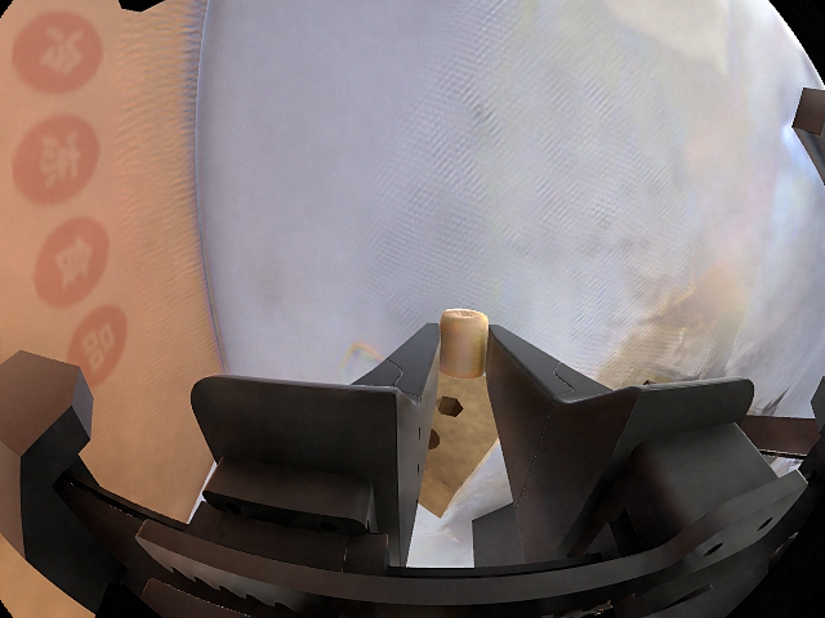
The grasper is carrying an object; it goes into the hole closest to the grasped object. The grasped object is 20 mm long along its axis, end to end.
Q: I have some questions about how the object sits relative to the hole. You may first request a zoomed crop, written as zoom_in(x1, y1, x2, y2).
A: zoom_in(330, 270, 530, 470)
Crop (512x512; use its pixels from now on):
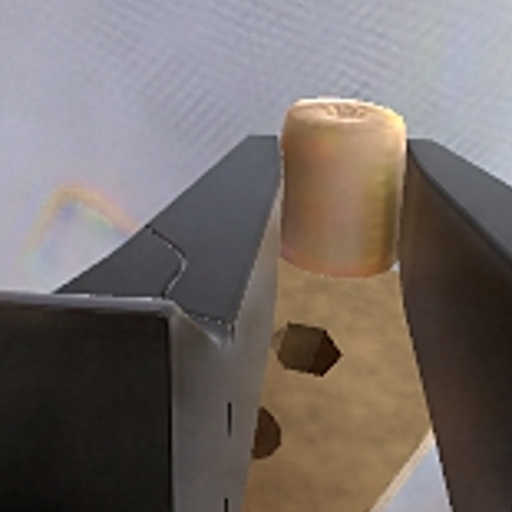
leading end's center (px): (333, 254)
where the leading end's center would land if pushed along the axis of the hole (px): (273, 422)
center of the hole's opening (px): (227, 422)
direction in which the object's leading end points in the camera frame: [-0.01, 0.93, 0.36]
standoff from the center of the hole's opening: 0.0351 m
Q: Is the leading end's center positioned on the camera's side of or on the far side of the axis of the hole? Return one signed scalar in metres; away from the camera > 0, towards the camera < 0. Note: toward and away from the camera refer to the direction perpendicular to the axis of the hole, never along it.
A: +0.0028
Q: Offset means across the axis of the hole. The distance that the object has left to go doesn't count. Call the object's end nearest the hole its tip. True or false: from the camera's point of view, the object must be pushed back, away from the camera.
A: False
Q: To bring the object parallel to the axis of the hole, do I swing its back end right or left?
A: right
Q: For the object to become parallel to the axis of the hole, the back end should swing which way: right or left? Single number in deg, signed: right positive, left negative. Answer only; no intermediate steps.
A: +12
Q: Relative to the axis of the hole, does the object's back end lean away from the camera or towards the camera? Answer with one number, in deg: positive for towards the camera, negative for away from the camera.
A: -7
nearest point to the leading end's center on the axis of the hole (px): (279, 252)
